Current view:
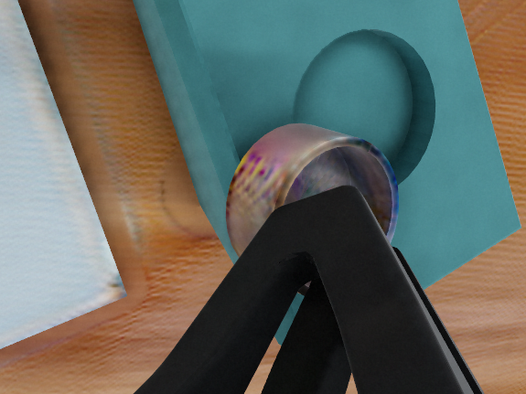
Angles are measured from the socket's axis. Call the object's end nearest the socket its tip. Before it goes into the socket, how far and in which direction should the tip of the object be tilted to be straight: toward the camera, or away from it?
8.3° away from the camera
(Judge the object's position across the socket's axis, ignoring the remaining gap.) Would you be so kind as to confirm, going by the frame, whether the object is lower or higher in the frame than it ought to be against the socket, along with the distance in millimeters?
Lower, 19 mm
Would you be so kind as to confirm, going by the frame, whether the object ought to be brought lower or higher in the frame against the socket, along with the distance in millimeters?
Higher, 19 mm
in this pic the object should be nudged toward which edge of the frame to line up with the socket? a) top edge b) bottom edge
a
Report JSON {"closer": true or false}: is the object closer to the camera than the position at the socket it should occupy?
{"closer": true}
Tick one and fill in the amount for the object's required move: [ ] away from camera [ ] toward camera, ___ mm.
Away from camera, 16 mm
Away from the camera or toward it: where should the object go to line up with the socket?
Away from it
